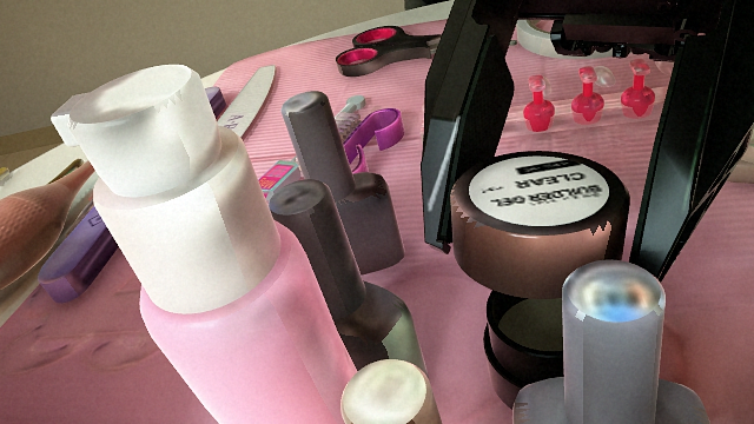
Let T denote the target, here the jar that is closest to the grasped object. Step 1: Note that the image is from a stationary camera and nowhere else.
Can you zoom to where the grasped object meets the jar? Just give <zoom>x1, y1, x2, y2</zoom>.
<zoom>350, 114, 660, 424</zoom>
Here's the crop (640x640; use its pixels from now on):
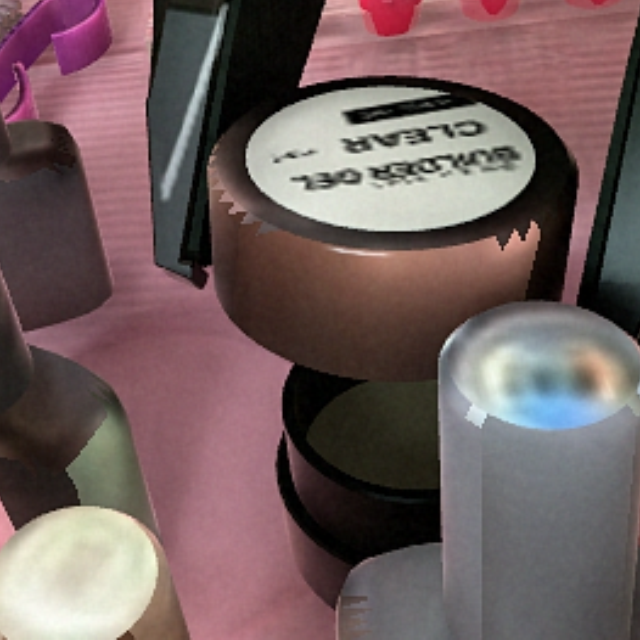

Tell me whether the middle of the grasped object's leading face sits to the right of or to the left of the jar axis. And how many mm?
2.1 mm left

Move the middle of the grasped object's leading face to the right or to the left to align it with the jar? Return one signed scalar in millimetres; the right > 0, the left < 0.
2.1

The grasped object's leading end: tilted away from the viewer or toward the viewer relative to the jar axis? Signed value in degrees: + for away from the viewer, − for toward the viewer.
-5

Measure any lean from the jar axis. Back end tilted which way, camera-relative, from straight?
Away from the camera.

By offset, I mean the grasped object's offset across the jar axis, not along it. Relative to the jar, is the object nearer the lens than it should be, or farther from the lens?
Nearer

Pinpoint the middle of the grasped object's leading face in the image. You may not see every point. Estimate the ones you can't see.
(381, 273)

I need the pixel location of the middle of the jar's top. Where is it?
(411, 395)

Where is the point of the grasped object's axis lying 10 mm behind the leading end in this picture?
(383, 196)

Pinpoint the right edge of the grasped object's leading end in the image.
(561, 274)

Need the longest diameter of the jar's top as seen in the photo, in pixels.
270

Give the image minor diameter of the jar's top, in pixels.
192

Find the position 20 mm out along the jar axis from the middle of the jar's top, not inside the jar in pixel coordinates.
(401, 276)

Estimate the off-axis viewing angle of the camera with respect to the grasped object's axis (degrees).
54

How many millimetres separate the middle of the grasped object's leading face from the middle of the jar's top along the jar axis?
26.2 mm

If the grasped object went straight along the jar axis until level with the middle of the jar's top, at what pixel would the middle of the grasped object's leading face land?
(397, 434)

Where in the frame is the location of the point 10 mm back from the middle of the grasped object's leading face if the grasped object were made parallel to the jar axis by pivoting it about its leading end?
(374, 201)
